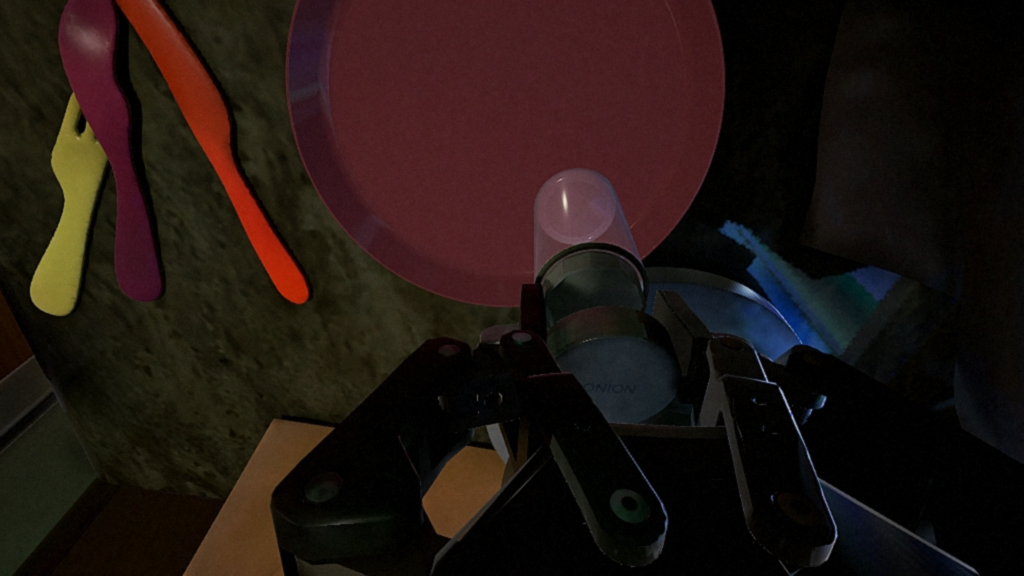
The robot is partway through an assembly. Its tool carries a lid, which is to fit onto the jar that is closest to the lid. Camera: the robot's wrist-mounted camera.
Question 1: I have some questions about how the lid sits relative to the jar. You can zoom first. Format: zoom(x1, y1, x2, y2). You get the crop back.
zoom(430, 200, 690, 460)
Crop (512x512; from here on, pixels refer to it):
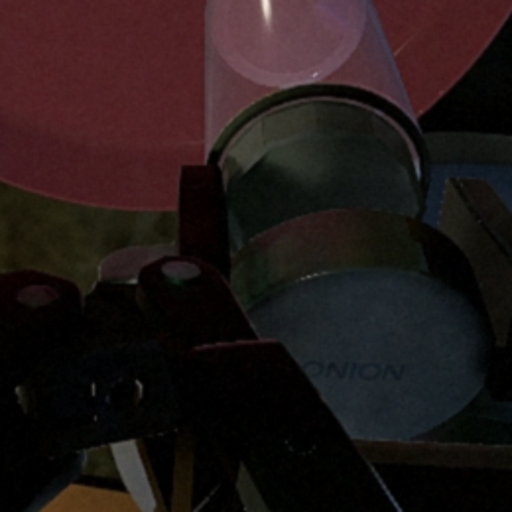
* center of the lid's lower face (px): (340, 307)
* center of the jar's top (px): (321, 215)
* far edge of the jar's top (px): (335, 291)
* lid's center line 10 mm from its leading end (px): (348, 355)
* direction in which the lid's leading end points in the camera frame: [0.01, -0.63, 0.78]
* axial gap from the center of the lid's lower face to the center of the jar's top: 23.1 mm
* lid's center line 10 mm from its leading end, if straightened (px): (347, 351)
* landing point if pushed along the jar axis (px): (324, 222)

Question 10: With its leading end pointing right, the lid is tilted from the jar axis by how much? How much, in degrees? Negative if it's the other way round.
0

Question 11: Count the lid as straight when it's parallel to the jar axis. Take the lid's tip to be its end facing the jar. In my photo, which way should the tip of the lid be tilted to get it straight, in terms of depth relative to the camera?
Away from the camera

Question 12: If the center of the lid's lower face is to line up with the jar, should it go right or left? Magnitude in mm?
0.4 mm left

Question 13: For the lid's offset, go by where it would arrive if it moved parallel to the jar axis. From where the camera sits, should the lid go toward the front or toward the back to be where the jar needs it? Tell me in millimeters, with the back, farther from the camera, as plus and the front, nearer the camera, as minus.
-1.8 mm

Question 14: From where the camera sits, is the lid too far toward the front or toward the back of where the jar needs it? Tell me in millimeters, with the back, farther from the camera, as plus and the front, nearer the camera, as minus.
+1.8 mm
